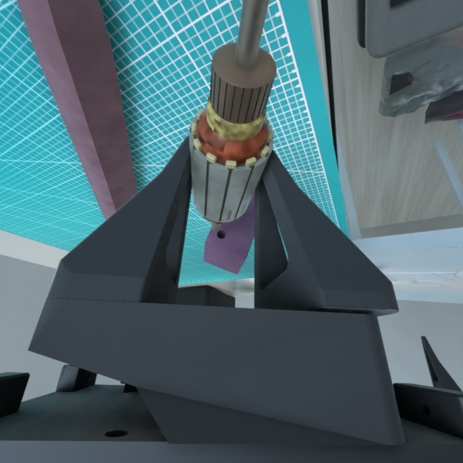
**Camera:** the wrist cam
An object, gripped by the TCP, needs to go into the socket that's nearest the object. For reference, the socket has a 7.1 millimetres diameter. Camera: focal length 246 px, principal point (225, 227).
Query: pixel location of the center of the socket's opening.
(221, 234)

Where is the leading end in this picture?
(215, 227)

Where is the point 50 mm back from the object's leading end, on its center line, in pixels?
(221, 195)

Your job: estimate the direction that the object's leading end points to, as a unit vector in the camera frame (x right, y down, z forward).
[-0.10, 0.35, 0.93]

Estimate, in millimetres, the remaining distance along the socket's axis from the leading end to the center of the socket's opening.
11.9 mm

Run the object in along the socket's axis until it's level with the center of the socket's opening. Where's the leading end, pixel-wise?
(214, 233)

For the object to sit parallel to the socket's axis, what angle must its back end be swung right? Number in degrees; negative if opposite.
-1

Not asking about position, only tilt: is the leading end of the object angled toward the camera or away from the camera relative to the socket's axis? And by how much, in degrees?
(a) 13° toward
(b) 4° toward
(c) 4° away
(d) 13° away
c

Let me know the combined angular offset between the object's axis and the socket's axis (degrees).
4°
